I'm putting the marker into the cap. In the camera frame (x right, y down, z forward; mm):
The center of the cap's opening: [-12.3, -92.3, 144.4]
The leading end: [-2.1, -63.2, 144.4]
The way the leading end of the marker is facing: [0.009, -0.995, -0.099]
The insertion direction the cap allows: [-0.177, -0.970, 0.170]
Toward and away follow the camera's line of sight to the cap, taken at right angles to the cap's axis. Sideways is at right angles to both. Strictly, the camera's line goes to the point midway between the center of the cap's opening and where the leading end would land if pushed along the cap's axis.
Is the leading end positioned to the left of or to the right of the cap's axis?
right
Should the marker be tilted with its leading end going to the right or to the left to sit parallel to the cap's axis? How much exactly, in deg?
left, 11.6 degrees
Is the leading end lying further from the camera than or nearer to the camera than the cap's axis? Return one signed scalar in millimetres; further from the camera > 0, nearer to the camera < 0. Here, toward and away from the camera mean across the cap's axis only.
5
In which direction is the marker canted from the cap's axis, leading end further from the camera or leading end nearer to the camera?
nearer
